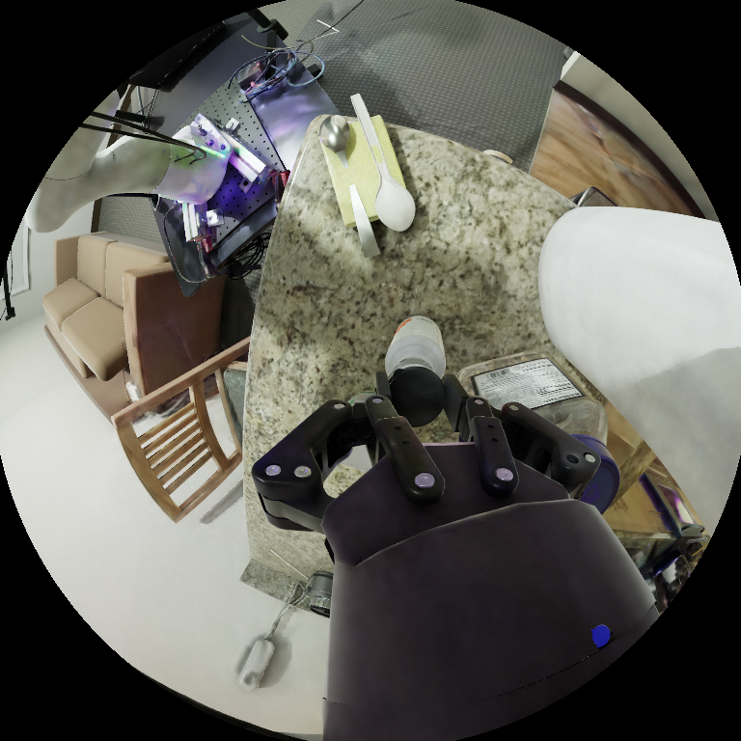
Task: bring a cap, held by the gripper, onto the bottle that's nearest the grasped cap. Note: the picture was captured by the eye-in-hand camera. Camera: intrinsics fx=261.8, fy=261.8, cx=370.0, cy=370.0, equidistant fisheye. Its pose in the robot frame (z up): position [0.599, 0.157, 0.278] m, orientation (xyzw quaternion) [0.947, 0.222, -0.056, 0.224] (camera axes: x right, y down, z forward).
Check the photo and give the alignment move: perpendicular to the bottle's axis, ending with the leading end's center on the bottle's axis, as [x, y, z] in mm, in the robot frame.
[-1.6, 2.4, 0.0]
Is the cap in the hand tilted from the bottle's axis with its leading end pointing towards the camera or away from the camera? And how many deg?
Away, 16°
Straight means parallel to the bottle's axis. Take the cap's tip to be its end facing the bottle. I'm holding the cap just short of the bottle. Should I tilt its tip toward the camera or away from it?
Toward the camera.
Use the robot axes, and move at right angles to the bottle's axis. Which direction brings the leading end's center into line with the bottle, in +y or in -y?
+y
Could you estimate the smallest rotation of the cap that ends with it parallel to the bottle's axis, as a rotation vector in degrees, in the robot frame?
[18, -4, 0]
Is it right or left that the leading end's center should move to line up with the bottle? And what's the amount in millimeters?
Left, 0.7 mm
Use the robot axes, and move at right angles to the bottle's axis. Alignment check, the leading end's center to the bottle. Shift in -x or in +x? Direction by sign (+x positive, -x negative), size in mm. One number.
-1.6
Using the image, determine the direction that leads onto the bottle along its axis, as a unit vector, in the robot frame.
[0.00, 0.00, -1.00]
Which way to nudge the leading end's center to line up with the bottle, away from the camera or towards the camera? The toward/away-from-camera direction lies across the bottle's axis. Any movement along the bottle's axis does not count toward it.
Towards
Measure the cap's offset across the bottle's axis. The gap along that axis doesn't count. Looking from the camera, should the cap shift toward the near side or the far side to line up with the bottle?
Near side
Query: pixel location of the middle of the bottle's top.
(413, 377)
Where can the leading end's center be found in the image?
(412, 393)
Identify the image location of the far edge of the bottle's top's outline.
(410, 396)
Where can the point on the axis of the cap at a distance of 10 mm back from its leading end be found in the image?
(414, 396)
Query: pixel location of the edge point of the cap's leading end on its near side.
(414, 363)
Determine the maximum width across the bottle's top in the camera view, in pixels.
43 px
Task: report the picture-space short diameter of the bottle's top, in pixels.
39 px
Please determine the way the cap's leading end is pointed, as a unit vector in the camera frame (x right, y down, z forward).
[0.01, -0.16, 0.99]
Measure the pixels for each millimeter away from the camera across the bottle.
1.2
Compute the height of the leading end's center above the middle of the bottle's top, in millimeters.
18.5 mm
